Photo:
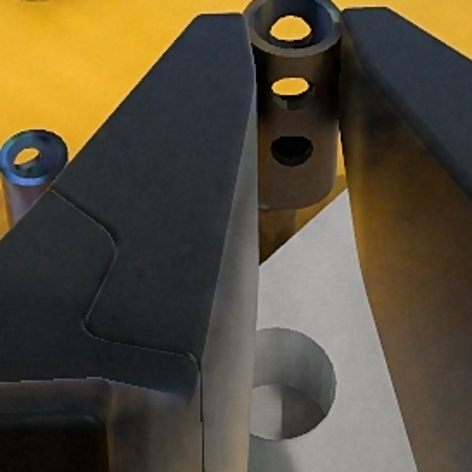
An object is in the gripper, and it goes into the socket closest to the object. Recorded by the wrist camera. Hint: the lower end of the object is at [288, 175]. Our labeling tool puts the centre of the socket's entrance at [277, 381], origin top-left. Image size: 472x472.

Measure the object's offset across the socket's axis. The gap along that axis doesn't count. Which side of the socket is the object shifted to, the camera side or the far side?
The far side, 6.7 mm.
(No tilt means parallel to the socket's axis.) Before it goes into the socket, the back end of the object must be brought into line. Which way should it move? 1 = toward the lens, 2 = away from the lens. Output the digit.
1
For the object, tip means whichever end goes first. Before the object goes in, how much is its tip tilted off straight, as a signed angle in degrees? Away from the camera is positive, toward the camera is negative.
-6°
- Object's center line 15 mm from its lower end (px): [291, 49]
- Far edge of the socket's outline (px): [278, 327]
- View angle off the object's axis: 43 degrees
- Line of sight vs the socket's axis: 29 degrees
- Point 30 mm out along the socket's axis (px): [281, 189]
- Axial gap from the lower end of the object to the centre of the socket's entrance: 23.0 mm
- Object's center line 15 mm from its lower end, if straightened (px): [292, 61]
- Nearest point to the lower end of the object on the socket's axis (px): [280, 240]
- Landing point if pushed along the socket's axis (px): [285, 318]
